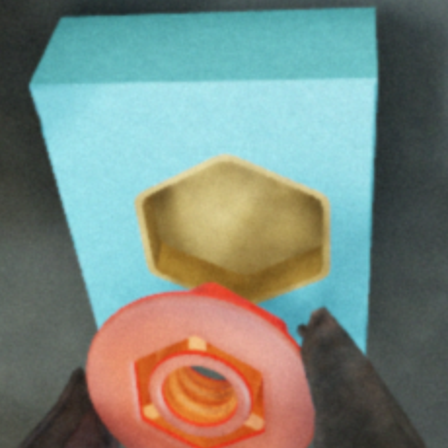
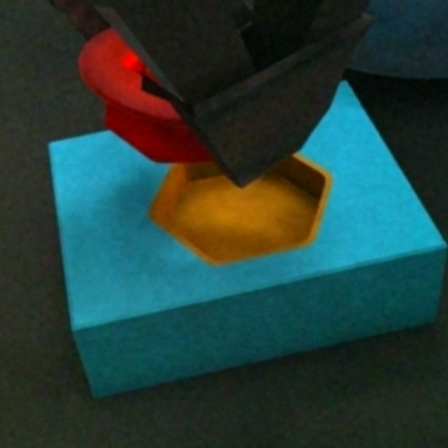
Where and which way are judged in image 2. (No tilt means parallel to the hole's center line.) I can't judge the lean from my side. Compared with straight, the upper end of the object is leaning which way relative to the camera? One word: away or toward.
away

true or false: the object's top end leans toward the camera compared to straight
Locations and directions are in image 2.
false

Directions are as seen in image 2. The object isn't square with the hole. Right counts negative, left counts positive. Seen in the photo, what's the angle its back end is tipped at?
-13°

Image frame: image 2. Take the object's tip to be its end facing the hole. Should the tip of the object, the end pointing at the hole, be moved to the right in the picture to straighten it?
Yes

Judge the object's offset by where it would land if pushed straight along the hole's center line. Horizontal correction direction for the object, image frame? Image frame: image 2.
right

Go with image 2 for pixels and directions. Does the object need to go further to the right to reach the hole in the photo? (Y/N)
Y
